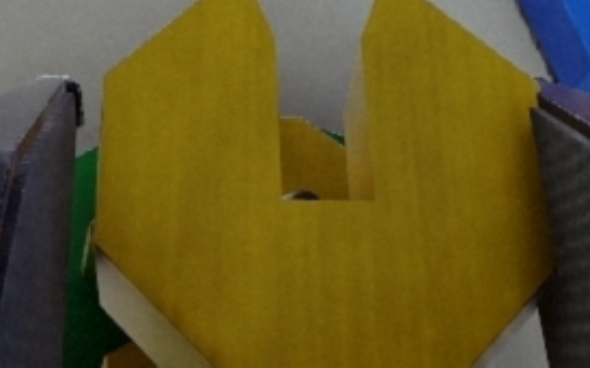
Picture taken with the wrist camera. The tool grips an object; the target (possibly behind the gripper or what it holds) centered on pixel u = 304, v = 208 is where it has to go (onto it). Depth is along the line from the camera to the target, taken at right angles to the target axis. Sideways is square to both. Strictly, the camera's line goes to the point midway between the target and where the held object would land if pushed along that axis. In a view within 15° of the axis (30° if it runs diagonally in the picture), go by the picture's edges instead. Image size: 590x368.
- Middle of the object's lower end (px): (310, 228)
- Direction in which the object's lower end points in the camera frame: [0.01, 0.61, 0.79]
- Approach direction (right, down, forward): [-0.11, 0.57, 0.81]
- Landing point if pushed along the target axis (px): (299, 247)
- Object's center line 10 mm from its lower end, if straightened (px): (337, 181)
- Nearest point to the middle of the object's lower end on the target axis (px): (315, 188)

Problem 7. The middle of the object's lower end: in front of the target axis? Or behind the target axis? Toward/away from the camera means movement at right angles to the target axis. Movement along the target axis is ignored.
In front

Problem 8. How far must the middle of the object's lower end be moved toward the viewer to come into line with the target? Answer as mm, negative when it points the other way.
-3.6
